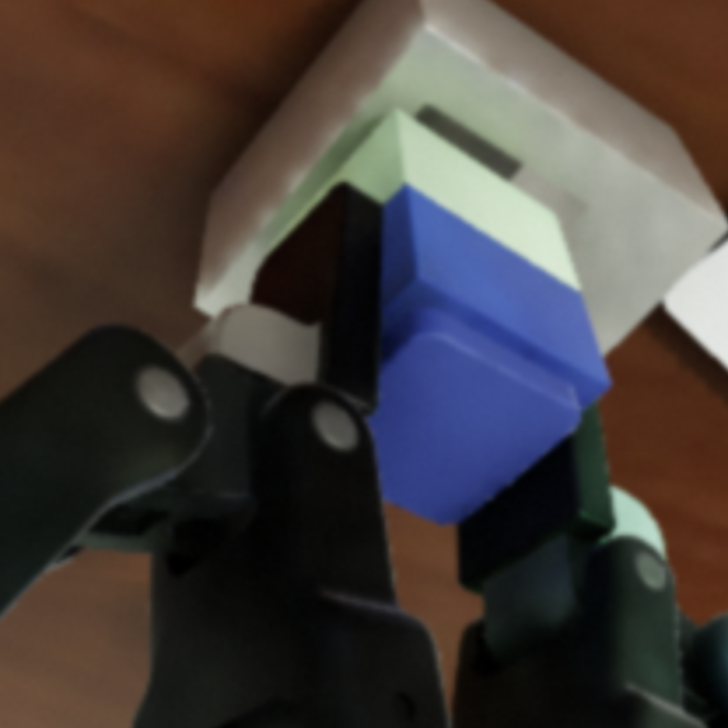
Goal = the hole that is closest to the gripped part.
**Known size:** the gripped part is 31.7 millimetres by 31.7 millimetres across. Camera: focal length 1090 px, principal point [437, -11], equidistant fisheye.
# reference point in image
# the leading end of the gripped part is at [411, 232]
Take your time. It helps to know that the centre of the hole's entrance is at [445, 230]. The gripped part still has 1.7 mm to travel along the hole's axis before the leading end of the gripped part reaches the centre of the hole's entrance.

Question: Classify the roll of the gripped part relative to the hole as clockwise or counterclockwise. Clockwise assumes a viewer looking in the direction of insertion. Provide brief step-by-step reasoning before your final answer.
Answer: Across its leading end, its midline runs from [348, 297] to [478, 162]
Matched to the hole, that would run from [350, 298] to [476, 160]
So it's rolled about 2° clockwise
Answer: Clockwise

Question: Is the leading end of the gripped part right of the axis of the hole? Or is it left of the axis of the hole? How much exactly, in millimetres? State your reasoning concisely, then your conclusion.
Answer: Leading end at [411, 232], hole at [445, 230]
Gap along the axis ≈ 1.7 mm
Pushed straight in, it lands at [410, 226]
Its miss has a component of 33.9 px left
Scale that way ≈ 6.46 px/mm
Offset = 33.9 / 6.46 = 5.2 mm
Answer: Left, 5.2 mm

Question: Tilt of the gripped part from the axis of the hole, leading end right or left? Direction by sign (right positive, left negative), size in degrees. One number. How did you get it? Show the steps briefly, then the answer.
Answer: Leading end at [411, 232]
30 mm back along its center line: [429, 364]
If it were straight, that would be at [429, 360]
The difference has a component of 1.1 px left
At about 7.68 px/mm, that's 1.1 / 7.68 = 0.1 mm
Its back end leans asin(0.1 / 30) = 0° that way
Answer: 0
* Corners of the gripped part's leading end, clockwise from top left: [395, 106], [555, 213], [424, 340], [266, 248]
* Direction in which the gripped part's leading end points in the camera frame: [-0.10, -0.39, 0.92]
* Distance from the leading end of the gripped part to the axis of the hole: 5.6 mm
